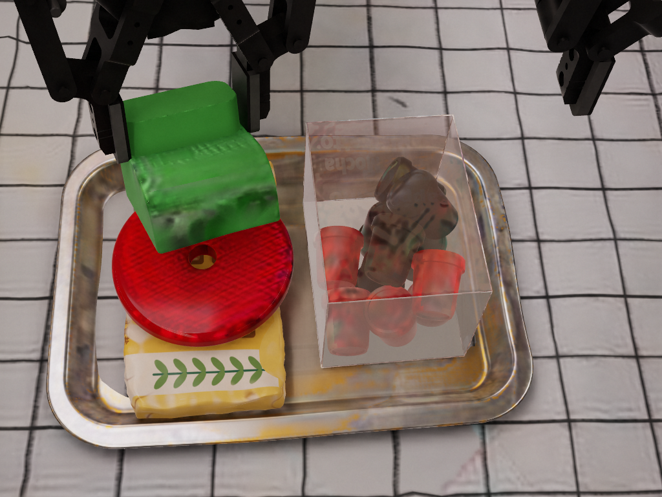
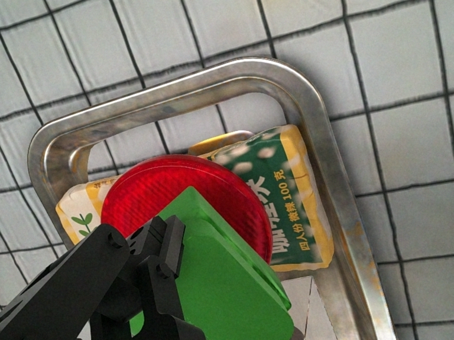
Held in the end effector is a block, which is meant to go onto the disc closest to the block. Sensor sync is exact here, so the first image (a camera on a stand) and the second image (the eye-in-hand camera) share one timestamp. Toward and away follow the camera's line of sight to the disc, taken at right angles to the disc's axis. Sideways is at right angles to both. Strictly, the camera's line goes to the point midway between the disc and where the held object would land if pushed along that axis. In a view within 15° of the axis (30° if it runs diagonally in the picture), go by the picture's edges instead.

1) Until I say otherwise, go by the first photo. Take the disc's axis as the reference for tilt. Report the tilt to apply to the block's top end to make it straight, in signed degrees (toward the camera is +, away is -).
+26°

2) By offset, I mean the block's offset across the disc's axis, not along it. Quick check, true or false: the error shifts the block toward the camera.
False

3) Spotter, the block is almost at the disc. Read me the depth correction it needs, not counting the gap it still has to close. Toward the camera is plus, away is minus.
+12.8 mm

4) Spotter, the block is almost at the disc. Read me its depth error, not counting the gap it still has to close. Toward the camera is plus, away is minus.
-12.8 mm

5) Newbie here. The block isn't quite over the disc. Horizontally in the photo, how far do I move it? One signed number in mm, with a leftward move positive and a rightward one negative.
+3.7 mm
